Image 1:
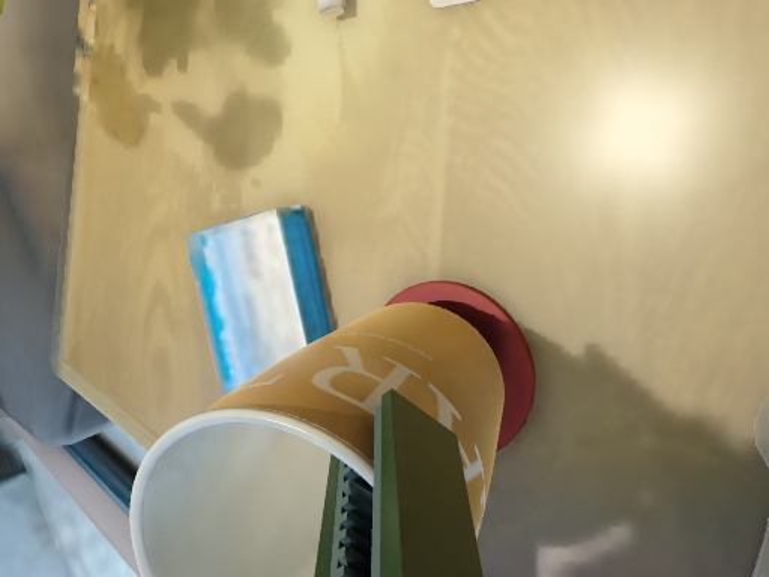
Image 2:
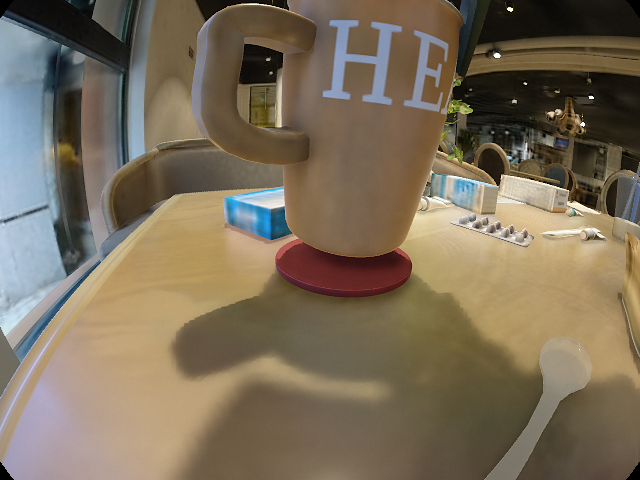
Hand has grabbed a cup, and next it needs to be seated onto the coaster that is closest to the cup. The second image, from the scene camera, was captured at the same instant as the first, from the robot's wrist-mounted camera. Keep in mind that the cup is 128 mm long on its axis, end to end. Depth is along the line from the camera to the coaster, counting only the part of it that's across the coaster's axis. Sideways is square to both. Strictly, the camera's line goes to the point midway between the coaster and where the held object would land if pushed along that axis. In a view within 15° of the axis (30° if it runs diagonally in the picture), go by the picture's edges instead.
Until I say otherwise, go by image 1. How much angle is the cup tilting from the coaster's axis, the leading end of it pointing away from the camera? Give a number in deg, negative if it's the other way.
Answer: 7
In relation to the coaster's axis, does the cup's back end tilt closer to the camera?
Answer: Yes
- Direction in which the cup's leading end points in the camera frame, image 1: [0.34, -0.23, 0.91]
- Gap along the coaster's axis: 20.2 mm
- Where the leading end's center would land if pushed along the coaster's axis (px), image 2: (344, 253)
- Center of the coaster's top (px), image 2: (344, 254)
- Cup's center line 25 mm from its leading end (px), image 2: (352, 186)
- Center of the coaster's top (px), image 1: (442, 372)
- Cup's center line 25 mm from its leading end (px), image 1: (402, 405)
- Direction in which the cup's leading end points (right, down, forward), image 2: [-0.09, 0.85, 0.52]
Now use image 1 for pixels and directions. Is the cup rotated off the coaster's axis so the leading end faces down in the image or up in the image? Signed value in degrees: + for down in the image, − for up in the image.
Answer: -10
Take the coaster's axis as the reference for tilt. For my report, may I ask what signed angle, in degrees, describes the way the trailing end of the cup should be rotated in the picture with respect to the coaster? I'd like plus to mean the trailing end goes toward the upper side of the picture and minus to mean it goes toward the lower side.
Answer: +10°
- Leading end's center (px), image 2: (346, 223)
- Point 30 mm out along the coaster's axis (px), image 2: (346, 209)
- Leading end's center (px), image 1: (420, 382)
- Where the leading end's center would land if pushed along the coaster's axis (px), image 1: (440, 369)
